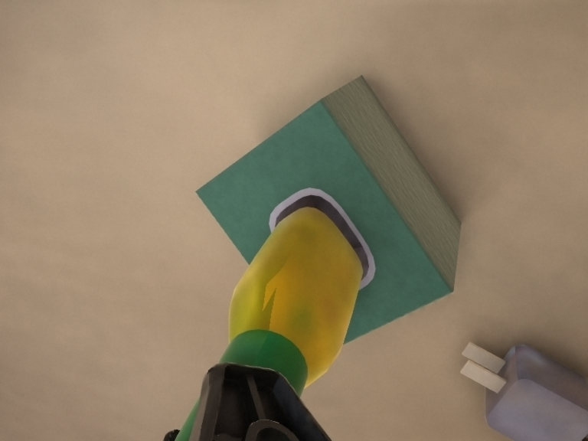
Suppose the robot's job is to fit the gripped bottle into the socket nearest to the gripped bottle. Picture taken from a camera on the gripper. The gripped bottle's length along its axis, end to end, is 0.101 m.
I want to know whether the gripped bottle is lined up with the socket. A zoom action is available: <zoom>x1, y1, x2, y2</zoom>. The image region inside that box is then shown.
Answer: <zoom>210, 160, 480, 430</zoom>
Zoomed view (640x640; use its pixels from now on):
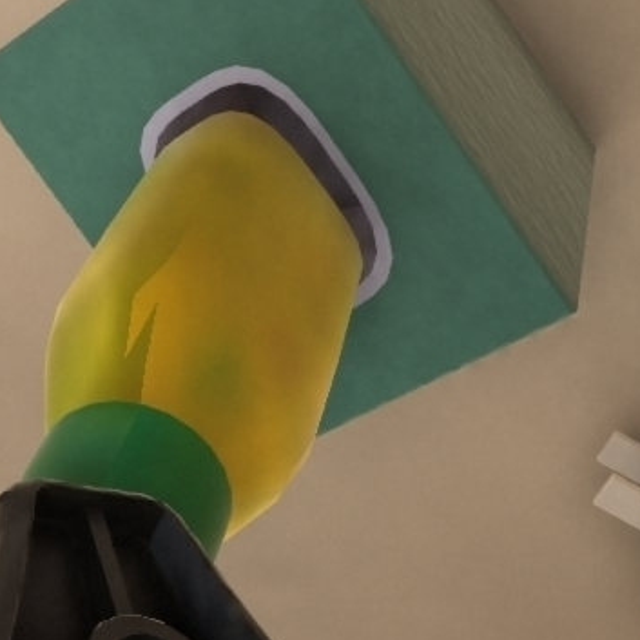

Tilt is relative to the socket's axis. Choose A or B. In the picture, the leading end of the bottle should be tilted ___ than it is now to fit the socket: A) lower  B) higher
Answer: A

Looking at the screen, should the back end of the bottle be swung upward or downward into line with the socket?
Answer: upward

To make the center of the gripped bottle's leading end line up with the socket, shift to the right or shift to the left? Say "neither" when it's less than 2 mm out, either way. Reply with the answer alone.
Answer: neither

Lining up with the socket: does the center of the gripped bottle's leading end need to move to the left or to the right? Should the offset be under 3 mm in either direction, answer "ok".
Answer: ok

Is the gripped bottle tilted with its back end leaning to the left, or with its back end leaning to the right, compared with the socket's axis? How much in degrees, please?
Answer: Right, 4°

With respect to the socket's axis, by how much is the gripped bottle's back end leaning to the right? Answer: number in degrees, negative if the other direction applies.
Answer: 4

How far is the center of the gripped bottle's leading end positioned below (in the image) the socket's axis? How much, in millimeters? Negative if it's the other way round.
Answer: 0
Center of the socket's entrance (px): (264, 203)
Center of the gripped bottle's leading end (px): (259, 214)
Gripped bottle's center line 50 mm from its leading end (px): (153, 449)
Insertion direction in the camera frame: [0.30, -0.34, 0.89]
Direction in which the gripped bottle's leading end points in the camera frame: [0.24, -0.39, 0.89]
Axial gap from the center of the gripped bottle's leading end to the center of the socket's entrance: 4 mm
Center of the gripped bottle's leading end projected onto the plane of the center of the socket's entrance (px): (268, 201)
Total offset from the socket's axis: 1 mm
